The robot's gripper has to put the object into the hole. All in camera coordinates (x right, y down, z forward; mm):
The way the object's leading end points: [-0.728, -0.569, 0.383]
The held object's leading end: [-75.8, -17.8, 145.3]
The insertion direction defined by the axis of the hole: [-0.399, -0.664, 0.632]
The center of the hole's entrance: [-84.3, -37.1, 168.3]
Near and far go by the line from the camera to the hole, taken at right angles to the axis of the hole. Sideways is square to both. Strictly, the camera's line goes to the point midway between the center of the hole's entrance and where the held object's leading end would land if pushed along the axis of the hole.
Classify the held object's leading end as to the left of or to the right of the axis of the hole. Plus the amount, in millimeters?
left, 5 mm
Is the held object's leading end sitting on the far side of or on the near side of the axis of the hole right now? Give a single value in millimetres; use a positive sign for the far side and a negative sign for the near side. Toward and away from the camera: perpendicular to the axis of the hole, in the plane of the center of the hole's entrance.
-2
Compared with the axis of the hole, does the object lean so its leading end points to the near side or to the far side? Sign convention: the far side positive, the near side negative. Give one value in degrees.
-1
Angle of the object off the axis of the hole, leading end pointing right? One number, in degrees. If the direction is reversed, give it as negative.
-24
